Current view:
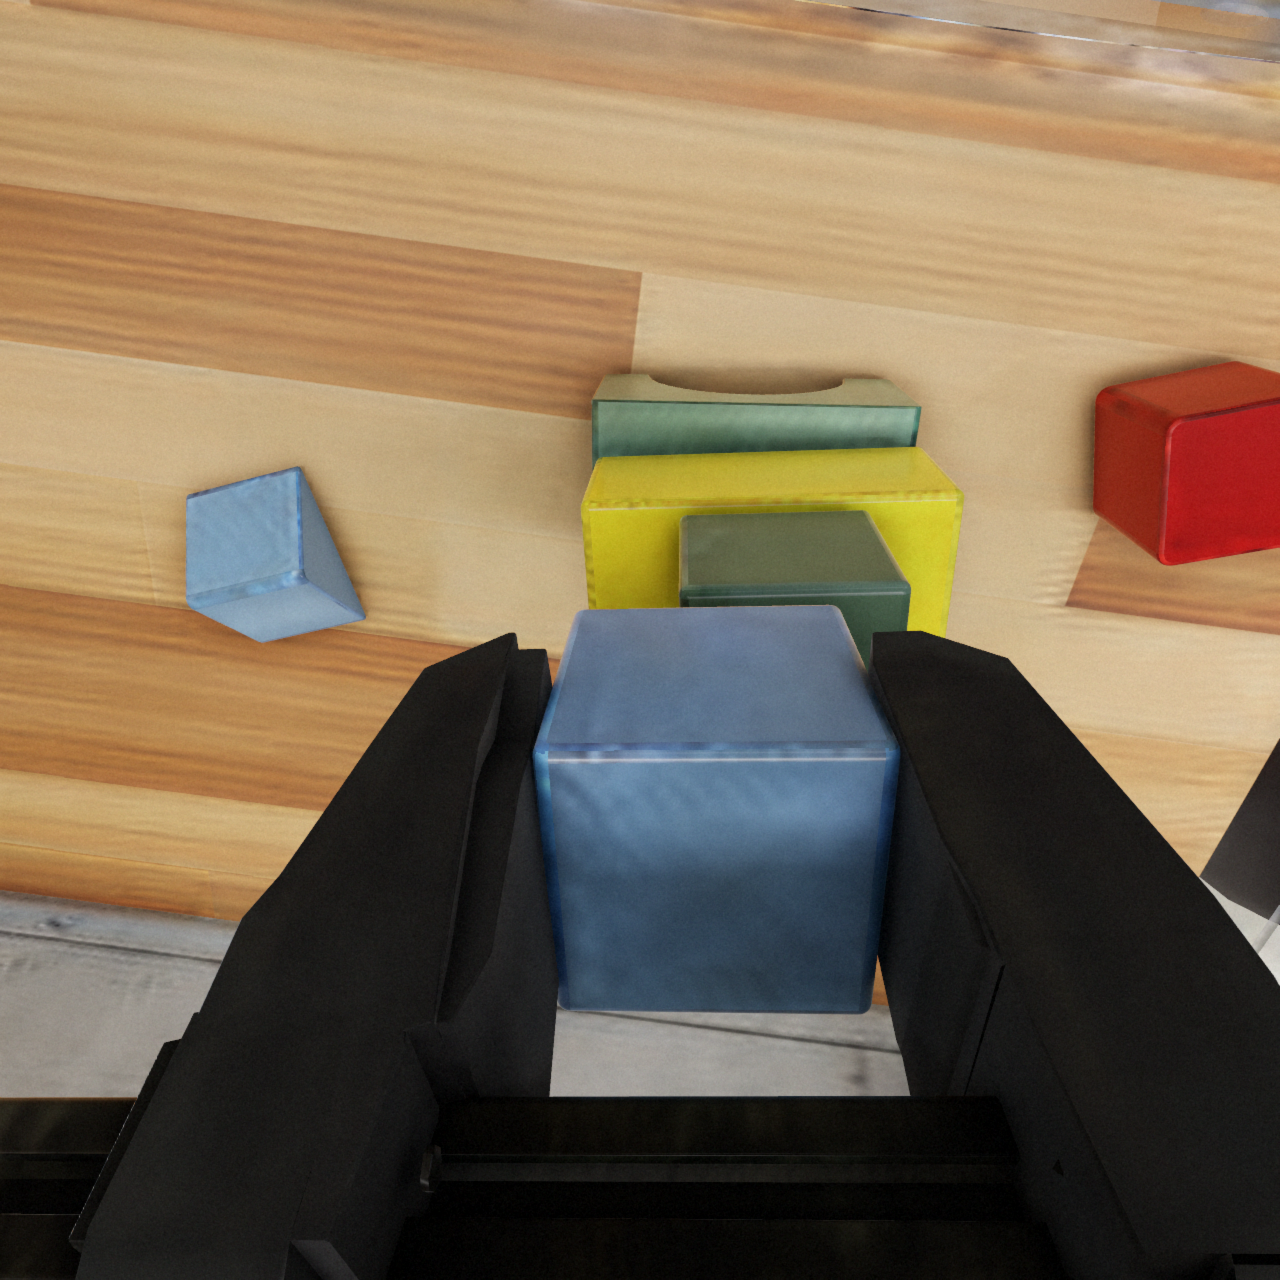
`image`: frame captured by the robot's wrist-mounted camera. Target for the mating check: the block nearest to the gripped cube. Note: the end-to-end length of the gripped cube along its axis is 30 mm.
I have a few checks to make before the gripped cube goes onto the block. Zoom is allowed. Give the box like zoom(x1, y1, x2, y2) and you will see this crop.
zoom(390, 400, 1090, 1100)
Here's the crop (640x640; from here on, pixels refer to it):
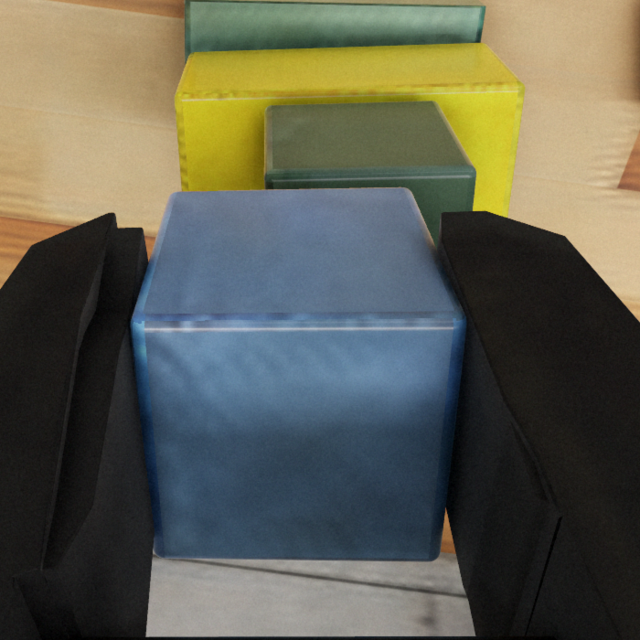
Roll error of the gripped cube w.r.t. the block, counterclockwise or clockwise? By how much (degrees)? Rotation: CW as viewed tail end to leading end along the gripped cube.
0.8° clockwise
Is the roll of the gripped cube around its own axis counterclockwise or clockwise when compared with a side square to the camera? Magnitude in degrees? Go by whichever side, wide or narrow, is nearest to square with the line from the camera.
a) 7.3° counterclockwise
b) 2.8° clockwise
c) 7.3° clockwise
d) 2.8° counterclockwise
b
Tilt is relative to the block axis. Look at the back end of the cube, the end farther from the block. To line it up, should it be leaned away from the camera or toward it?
Away
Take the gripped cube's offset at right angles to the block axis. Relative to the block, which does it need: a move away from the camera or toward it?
away
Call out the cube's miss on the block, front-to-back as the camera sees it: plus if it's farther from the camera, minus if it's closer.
-6 mm
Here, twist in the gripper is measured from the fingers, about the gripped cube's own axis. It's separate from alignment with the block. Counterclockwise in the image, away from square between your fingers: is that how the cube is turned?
No
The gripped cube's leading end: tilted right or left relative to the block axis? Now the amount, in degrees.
0.9° left
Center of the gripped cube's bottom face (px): [288, 290]
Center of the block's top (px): [367, 263]
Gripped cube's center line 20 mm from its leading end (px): [293, 385]
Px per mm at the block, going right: 7.0
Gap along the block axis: 14 mm
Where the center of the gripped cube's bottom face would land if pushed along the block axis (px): [287, 237]
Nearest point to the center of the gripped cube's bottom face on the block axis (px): [378, 318]
